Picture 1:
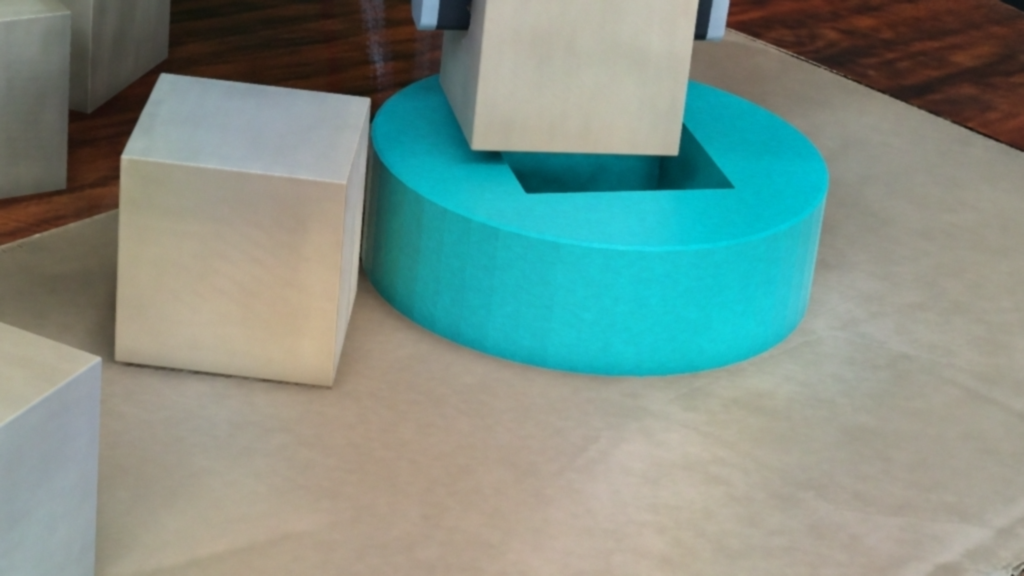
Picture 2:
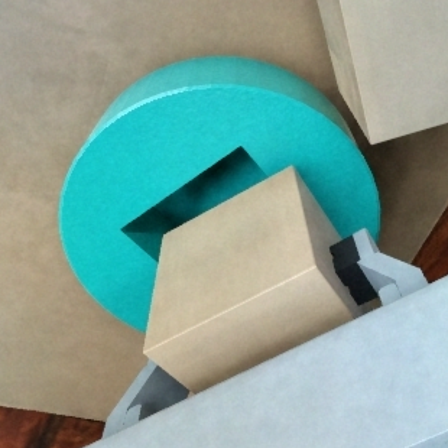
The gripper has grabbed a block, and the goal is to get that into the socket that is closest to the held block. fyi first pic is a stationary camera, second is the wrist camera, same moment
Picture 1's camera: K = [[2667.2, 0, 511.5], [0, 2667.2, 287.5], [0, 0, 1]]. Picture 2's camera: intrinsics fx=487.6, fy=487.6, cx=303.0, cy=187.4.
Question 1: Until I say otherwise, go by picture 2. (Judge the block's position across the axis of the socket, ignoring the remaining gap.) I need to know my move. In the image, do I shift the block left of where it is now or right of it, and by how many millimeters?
Left of it, 15.6 mm

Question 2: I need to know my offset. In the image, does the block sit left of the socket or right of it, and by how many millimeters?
Right of it, 15.6 mm

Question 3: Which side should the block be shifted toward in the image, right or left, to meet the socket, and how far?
Left, 15.6 mm

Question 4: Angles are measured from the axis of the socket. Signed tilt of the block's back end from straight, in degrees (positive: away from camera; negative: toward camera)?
+3°

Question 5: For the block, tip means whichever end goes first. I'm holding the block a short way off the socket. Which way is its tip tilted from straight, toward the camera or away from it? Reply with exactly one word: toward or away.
toward

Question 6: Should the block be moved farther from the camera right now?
No

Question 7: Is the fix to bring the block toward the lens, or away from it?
Toward the lens, 3.0 mm.

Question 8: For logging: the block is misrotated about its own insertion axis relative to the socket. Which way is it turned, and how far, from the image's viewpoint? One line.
clockwise 5 degrees

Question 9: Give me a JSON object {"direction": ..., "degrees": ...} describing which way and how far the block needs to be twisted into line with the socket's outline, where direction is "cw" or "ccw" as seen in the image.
{"direction": "ccw", "degrees": 5}
